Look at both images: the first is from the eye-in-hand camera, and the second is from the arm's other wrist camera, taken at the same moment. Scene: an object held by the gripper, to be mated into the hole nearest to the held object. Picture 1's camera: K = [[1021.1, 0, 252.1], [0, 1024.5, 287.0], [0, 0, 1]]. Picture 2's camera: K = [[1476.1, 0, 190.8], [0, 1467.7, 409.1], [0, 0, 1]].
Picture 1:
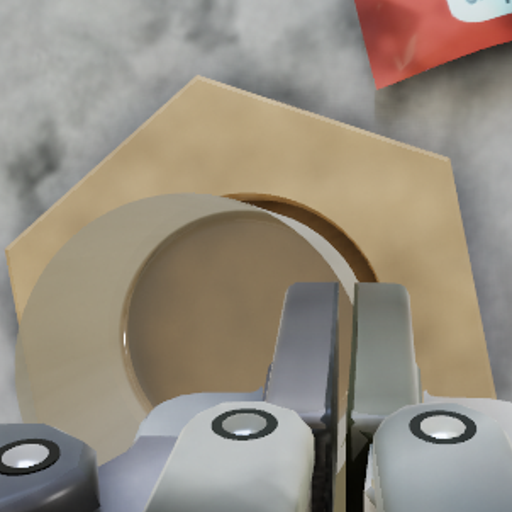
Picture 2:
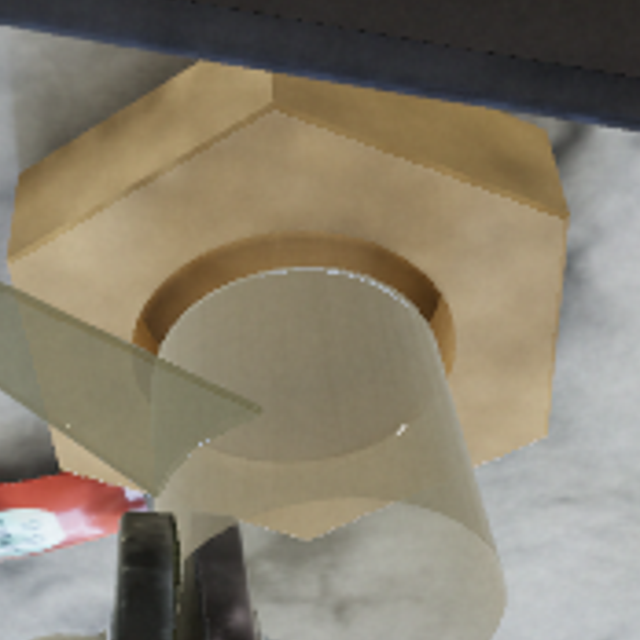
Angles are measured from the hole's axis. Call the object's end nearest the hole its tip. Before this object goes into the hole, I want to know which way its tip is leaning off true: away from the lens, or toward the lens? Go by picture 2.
Away from the lens
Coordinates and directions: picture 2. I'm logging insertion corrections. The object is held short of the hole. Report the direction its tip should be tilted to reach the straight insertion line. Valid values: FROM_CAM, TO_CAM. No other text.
TO_CAM
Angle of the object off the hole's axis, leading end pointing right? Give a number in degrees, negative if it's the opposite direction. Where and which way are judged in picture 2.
-3.3
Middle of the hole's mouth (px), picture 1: (246, 334)
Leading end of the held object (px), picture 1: (244, 336)
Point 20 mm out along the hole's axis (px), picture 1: (233, 341)
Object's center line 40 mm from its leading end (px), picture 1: (197, 365)
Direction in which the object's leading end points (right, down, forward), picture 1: [0.15, -0.05, 0.99]
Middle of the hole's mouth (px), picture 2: (293, 355)
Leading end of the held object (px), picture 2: (294, 371)
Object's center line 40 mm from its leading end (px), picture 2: (324, 571)
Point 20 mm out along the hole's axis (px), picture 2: (299, 450)
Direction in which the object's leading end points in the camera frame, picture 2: [-0.05, -0.69, 0.72]
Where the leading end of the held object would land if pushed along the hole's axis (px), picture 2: (293, 355)
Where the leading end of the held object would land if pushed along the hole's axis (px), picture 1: (246, 335)
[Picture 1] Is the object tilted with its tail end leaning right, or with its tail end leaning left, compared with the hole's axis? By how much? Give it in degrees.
Left, 2.9°
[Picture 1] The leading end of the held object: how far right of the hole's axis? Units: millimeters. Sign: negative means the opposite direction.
0
